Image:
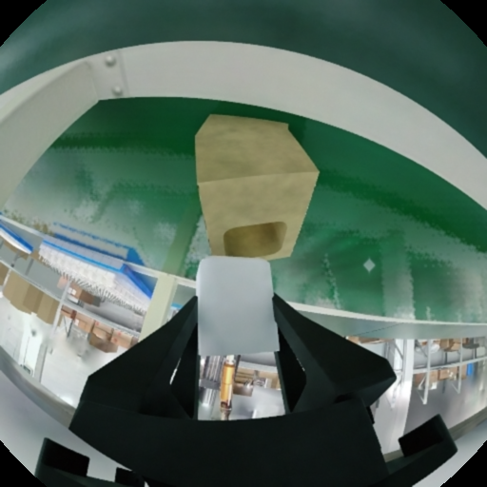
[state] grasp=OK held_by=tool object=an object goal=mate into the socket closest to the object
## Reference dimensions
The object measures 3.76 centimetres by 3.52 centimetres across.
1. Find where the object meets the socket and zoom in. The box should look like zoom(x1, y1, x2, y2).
zoom(130, 160, 370, 400)
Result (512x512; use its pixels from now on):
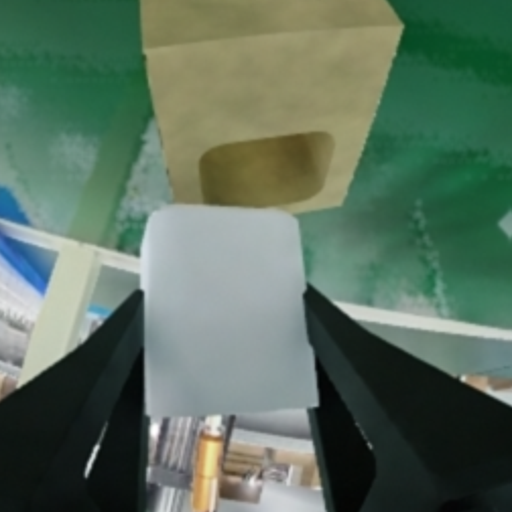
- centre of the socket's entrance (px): [266, 176]
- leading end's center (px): [215, 230]
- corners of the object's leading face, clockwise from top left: [153, 199], [303, 208], [260, 253], [140, 249]
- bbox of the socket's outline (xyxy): [198, 132, 335, 213]
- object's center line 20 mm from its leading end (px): [219, 304]
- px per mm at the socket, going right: 3.4
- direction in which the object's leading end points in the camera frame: [-0.07, -0.88, 0.47]
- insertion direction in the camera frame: [-0.19, -0.81, 0.55]
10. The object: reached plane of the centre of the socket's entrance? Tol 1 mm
no
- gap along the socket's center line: 16.4 mm
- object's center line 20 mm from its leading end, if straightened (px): [228, 301]
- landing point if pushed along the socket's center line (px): [206, 180]
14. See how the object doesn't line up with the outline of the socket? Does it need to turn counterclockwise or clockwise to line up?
counterclockwise
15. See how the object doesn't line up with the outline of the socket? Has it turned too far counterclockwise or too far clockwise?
clockwise
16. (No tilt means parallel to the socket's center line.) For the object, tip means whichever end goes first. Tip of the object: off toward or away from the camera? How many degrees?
Toward, 5.3°
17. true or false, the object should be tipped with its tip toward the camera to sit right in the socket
false
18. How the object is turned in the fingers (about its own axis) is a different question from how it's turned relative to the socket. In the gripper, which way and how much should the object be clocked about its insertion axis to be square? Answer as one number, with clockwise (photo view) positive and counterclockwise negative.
-14.8°
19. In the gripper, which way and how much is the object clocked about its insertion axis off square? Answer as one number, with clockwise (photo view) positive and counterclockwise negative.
14.8°
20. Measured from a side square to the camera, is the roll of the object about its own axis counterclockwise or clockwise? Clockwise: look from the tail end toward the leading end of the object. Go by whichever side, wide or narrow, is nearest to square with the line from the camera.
clockwise
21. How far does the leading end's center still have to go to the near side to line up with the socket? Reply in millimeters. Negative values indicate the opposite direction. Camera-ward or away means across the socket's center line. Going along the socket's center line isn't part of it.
-4.9
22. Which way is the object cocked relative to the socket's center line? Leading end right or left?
right
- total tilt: 9.2 degrees
